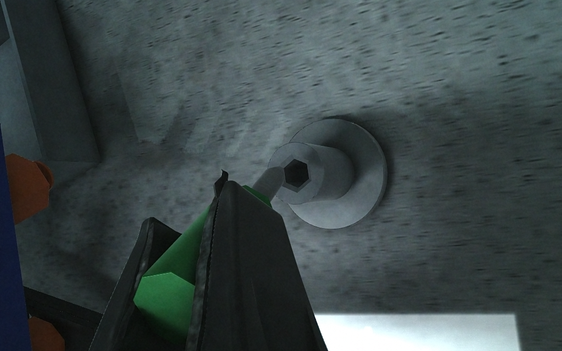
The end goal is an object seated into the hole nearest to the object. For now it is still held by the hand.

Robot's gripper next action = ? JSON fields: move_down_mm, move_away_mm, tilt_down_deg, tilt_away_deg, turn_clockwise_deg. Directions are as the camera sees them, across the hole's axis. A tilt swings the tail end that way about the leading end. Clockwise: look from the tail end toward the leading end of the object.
{"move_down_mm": 0.9, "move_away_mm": 0.2, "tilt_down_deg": -22, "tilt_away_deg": 10, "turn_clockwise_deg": 0}
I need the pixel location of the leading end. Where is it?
(279, 170)
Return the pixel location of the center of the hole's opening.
(294, 173)
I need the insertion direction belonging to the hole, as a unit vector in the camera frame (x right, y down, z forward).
[0.44, 0.01, 0.90]
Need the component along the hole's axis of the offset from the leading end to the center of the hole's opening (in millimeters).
12.4
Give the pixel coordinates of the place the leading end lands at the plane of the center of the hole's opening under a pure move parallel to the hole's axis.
(295, 170)
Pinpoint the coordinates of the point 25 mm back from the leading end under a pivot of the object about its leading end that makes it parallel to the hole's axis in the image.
(238, 168)
